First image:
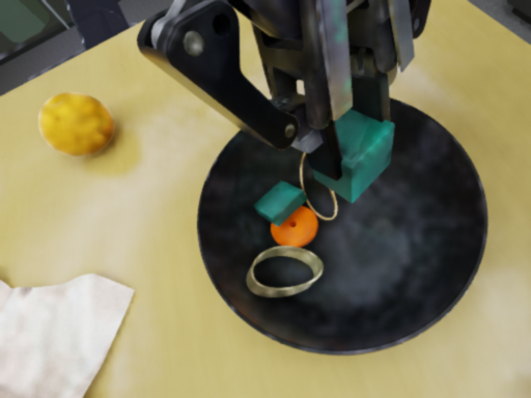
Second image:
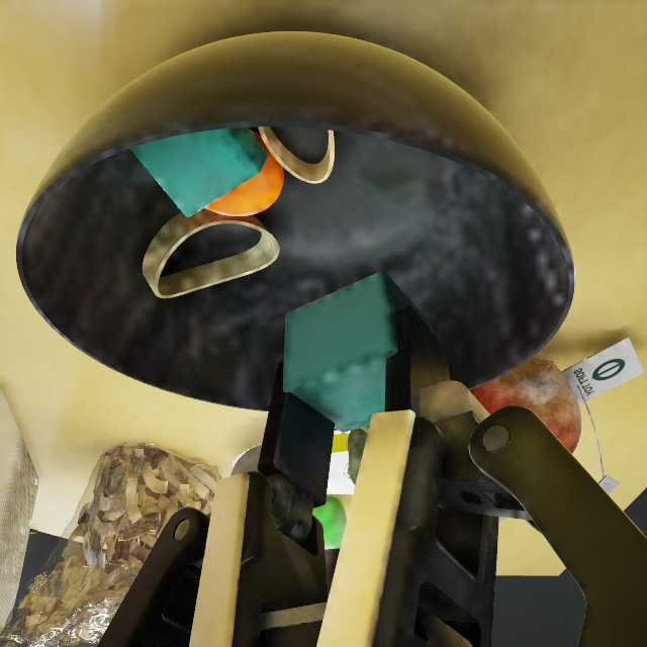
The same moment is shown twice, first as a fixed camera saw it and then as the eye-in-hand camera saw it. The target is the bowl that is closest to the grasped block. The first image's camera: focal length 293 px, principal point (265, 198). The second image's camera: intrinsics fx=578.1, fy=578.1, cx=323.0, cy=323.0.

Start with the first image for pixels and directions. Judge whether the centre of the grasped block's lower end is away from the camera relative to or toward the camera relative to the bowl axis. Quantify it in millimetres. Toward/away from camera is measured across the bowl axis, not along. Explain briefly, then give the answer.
The first image: leading end at (351, 171), bowl at (324, 199)
The second image: leading end at (359, 317), bowl at (297, 323)
Let g be the gap along the axis, d the offset away from the first image's camera, and s the offset to the right in the first image
s ≈ 17.1 mm
In the first image it looks 14.0 mm out along the axis: 0.41 g + 0.91 d - 0.1 s = 14.0
In the second image it looks -2.8 mm out along the axis: 0.87 g - 0.48 d + 0.06 s = -2.8
Solving: g = 4.1 mm, d = 15.4 mm
=> Away, 15.4 mm
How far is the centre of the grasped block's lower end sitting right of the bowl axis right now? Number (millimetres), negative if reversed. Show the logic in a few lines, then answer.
Leading end at (351, 171), bowl at (324, 199)
Gap along the axis ≈ 4.2 mm
Pushed straight in, it lands at (351, 174)
Its miss has a component of 28.5 px right
Scale that way ≈ 1.67 px/mm
Offset = 28.5 / 1.67 = 17.1 mm
=> +17.1
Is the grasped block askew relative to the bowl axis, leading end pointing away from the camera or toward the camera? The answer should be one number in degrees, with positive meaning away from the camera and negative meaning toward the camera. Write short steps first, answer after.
If it were straight, the grasped block would be seen about 29° from end-on
It's seen about 37° from end-on
Its back end leans 37 - 29 = 8° away from the camera, so its leading end points toward the camera
=> -8
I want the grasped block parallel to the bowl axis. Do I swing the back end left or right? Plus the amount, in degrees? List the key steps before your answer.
Leading end at (351, 171)
20 mm back along its center line: (350, 149)
If it were straight, that would be at (351, 153)
The difference has a component of 1.2 px left
At about 1.89 px/mm, that's 1.2 / 1.89 = 0.6 mm
Its back end leans asin(0.6 / 20) = 2° that way, so its leading end points right
=> Right, 2°
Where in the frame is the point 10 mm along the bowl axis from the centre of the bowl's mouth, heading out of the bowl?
(323, 192)
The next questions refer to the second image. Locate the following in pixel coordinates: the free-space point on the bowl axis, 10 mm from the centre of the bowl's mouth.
(295, 350)
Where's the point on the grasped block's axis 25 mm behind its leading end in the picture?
(359, 387)
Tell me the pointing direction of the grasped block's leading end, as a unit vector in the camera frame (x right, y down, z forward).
[0.03, -0.80, 0.60]
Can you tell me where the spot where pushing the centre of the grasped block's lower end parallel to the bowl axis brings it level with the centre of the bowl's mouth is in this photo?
(359, 306)
